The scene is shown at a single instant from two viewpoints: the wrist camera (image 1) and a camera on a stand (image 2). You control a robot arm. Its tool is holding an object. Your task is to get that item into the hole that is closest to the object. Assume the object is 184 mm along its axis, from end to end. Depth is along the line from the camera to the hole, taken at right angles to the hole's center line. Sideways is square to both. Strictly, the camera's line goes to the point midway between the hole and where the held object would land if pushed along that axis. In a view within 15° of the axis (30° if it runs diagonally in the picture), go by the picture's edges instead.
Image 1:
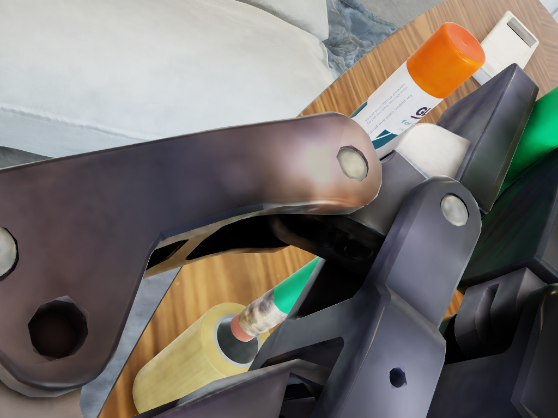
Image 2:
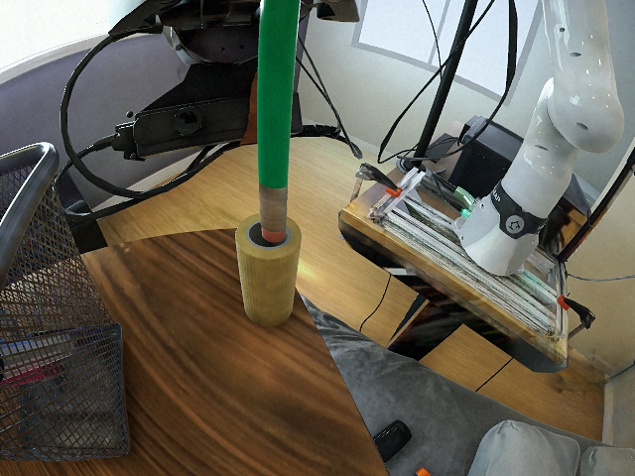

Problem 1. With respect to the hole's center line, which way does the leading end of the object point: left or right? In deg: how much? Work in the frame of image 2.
right, 1 degree
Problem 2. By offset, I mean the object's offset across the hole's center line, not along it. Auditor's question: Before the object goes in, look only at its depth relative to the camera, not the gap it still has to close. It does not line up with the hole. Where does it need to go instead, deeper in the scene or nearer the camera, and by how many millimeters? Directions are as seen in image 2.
Deeper in the scene, 2.7 mm
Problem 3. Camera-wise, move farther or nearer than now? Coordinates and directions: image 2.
Farther
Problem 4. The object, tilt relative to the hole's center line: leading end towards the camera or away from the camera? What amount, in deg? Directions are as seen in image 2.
0 degrees
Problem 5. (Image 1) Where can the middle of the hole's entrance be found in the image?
(237, 340)
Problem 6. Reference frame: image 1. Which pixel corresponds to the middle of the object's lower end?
(240, 329)
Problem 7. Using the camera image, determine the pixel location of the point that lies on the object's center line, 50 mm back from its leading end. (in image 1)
(336, 262)
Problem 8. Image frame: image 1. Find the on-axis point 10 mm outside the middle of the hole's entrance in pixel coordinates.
(253, 328)
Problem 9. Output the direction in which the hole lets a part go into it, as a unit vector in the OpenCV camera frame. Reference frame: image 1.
[-0.53, 0.51, 0.68]
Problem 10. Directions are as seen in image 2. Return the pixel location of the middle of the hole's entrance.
(268, 233)
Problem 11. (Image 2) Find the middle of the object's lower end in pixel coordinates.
(273, 236)
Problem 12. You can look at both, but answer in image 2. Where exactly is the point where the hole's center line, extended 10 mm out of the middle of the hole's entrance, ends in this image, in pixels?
(269, 214)
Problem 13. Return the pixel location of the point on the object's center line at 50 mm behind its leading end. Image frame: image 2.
(276, 108)
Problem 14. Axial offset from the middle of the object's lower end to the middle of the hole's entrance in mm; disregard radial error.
1.1 mm
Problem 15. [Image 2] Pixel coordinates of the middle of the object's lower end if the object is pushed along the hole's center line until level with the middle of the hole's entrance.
(273, 238)
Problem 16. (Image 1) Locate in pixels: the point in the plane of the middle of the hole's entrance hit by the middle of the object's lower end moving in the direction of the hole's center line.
(238, 330)
